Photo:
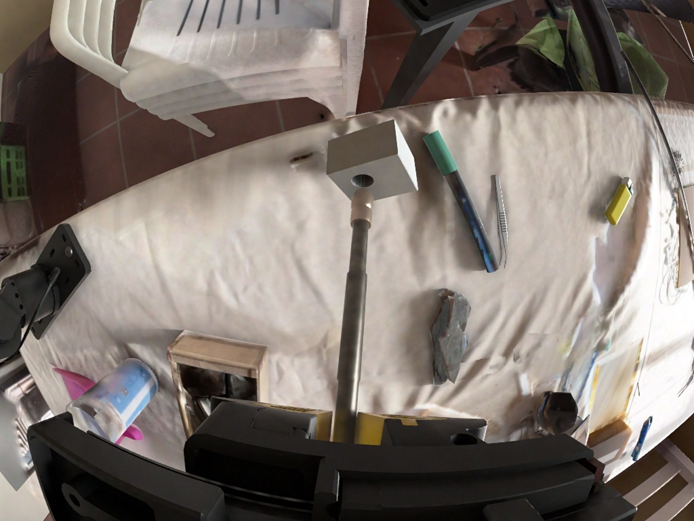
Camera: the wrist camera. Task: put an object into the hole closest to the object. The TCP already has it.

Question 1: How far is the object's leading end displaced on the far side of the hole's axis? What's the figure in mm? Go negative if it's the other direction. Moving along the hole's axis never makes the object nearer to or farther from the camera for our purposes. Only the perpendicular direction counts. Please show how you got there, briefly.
Leading end at (363, 192), hole at (362, 181)
Gap along the axis ≈ 6.6 mm
Pushed straight in, it lands at (362, 183)
Its miss has a component of 2.8 px farther from the camera
Scale that way ≈ 0.94 px/mm
Offset = 2.8 / 0.94 = 3.0 mm
=> 3.0

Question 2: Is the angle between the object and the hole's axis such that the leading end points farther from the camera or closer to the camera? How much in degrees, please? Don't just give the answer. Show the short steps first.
If it were straight, the object would be seen about 56° from end-on
It's seen about 45° from end-on
Its rear end leans 56 - 45 = 11° closer to the camera, so its leading end points farther from the camera
=> 11° farther

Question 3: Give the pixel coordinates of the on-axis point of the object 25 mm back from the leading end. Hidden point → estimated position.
(360, 224)

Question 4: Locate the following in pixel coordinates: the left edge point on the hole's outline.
(351, 181)

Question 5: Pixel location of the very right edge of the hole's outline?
(373, 180)

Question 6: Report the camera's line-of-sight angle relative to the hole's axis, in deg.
54

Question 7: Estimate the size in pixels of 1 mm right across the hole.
1.6

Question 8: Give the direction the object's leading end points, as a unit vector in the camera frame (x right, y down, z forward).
[0.08, -0.84, 0.53]
